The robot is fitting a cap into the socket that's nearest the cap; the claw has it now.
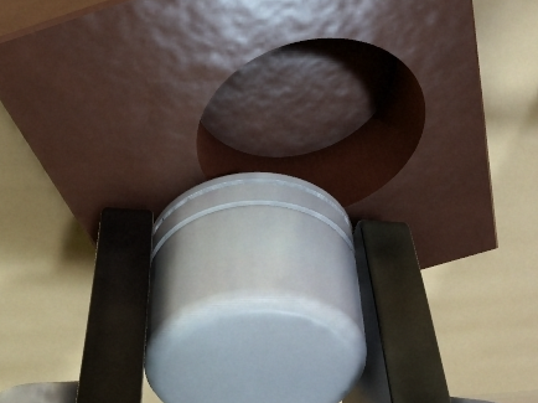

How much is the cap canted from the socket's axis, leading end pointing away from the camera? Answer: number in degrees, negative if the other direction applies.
2.2
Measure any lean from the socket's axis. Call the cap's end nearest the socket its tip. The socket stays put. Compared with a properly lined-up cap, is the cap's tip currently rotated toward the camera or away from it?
The tip is rotated 2.2° away from the camera.
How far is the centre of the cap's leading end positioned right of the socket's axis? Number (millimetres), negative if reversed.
-12
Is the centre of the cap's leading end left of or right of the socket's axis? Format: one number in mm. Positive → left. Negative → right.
12
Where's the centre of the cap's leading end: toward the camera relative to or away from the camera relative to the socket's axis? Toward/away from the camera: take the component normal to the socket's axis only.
away
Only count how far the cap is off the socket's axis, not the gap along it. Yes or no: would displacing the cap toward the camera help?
Yes
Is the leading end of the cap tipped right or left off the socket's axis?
right
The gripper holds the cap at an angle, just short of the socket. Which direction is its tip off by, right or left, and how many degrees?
Right, 4.5 degrees
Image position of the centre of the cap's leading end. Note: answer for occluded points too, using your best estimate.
(250, 246)
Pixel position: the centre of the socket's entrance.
(311, 136)
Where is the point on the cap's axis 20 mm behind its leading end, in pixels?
(257, 354)
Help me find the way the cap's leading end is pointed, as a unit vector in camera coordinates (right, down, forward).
[-0.03, -0.63, 0.78]
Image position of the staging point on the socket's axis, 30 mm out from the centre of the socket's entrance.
(363, 305)
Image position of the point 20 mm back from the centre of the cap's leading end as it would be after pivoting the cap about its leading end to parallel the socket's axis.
(270, 355)
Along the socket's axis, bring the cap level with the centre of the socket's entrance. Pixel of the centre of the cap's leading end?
(249, 239)
